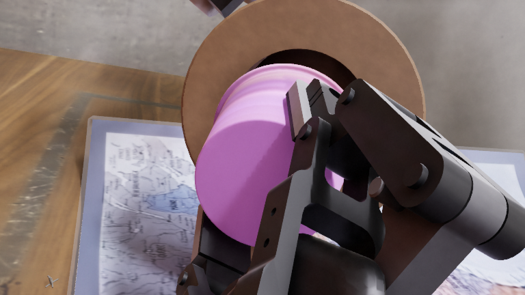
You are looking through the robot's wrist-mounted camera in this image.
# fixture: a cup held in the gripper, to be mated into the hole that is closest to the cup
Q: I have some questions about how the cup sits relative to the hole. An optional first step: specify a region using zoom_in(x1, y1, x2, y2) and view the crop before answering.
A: zoom_in(140, 0, 430, 290)
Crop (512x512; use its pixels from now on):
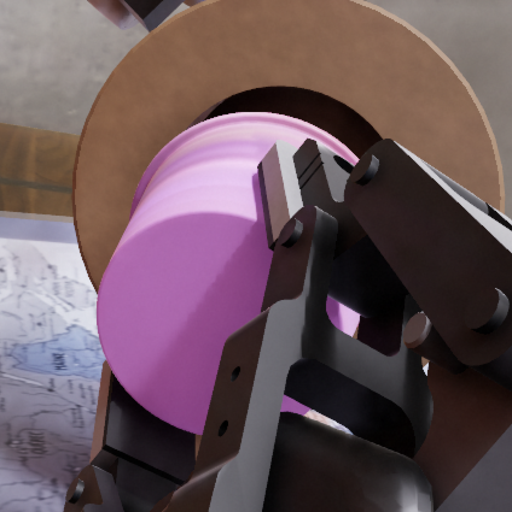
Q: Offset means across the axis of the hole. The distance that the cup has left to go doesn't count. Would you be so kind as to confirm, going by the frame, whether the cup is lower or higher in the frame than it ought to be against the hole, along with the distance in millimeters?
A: Lower, 3.6 mm
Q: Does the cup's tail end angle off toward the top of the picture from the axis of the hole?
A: no
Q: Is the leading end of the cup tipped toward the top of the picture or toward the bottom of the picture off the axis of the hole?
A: up
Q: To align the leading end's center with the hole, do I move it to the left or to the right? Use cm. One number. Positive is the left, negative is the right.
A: -0.30
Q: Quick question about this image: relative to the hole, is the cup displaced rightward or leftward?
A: It's displaced leftward.
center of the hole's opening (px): x=278, y=211
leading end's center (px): x=258, y=240
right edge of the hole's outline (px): x=405, y=216
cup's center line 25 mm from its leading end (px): x=241, y=277
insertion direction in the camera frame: [0.18, -0.26, 0.95]
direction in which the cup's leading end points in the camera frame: [0.20, -0.36, 0.91]
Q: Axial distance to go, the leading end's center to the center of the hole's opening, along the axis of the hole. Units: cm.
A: Can't tell exactly from nearly end-on: roughly 1.60 to 4.30 cm. A look from the side would help.
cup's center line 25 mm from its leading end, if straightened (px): x=243, y=266
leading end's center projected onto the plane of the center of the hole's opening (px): x=267, y=223
